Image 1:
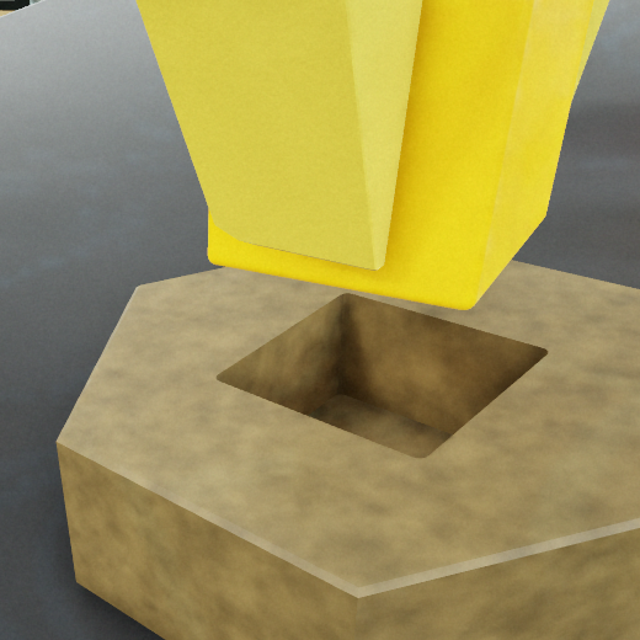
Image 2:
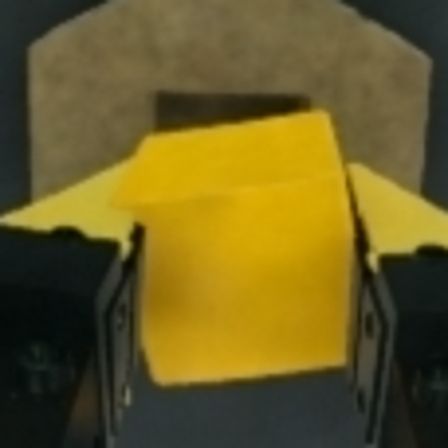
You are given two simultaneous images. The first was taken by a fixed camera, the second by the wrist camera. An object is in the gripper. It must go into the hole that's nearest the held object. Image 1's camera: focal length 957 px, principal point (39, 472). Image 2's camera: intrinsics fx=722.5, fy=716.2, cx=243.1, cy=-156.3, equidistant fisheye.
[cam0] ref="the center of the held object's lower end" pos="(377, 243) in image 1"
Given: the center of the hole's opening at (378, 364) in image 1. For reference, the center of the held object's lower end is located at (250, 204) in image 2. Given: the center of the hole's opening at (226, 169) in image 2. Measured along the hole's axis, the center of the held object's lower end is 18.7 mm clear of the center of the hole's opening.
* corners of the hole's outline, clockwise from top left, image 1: (212, 378), (345, 291), (551, 350), (422, 461)
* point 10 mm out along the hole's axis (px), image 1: (384, 296)
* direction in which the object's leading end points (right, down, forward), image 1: [0.08, 0.83, 0.56]
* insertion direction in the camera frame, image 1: [0.13, 0.80, 0.59]
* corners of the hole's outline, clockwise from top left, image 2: (146, 90), (311, 95), (303, 239), (145, 235)
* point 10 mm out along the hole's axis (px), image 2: (227, 188)
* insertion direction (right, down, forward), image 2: [-0.03, 0.09, 1.00]
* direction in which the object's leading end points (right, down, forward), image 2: [0.04, 0.10, 0.99]
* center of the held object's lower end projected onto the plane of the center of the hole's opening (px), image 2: (246, 166)
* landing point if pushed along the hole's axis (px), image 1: (366, 378)
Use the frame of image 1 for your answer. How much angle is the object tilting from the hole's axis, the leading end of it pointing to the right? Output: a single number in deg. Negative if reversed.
-2
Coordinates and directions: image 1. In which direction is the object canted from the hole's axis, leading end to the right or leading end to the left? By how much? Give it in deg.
left, 2°
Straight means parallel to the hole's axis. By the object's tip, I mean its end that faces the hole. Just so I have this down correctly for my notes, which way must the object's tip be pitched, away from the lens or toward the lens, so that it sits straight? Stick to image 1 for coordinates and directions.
Away
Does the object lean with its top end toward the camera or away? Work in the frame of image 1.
away
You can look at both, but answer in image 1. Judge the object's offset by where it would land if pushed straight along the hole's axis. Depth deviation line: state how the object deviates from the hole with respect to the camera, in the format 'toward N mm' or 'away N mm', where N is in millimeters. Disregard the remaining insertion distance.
toward 3.6 mm
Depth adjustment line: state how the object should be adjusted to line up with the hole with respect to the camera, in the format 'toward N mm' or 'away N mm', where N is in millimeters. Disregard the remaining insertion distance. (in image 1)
away 3.6 mm
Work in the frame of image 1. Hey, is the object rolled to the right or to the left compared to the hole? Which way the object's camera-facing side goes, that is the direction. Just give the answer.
right
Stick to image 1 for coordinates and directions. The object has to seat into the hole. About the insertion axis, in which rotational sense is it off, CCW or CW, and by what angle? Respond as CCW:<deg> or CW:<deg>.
CCW:12
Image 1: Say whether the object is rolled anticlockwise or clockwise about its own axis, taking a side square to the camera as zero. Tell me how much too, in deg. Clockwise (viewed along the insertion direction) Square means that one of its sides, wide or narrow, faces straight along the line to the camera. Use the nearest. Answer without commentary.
clockwise, 18°
